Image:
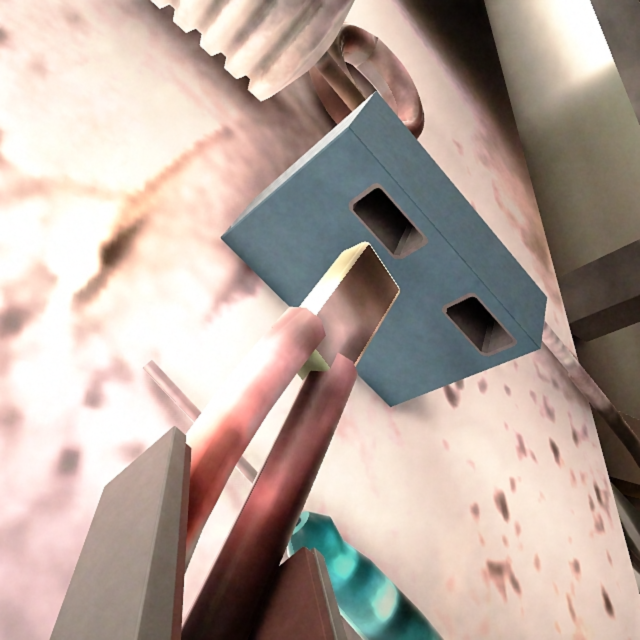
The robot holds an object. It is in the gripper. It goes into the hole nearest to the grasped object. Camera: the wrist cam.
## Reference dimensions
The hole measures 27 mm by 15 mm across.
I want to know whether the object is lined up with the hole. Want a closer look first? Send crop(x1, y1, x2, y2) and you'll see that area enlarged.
crop(210, 100, 540, 430)
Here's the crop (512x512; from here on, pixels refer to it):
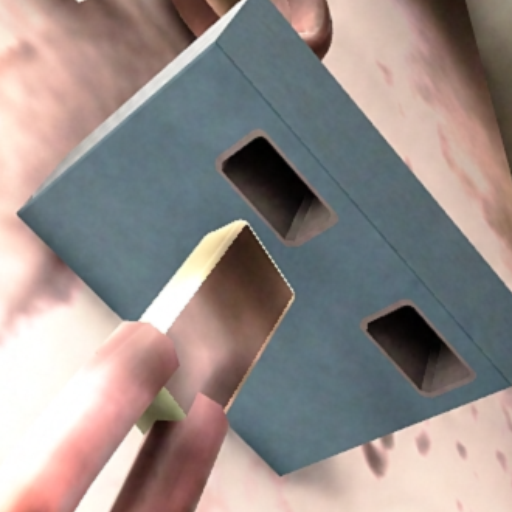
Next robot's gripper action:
Turn the object 6.8° anticlockwise, as seen from its tail end. Move the object 2 mm to the left. Then push it straight in.
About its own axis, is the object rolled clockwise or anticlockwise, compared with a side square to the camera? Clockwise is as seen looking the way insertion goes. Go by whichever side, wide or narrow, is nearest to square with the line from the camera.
Clockwise
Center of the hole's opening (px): (275, 191)
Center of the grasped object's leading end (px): (250, 259)
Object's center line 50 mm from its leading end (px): (164, 416)
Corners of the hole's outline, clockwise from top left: (217, 165), (261, 133), (334, 216), (288, 244)
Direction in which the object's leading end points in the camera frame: [0.37, -0.64, 0.68]
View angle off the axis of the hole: 34.5°
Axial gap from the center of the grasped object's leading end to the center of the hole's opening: 28 mm
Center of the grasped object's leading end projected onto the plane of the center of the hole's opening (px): (283, 194)
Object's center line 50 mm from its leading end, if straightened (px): (173, 414)
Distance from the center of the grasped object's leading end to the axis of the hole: 2 mm
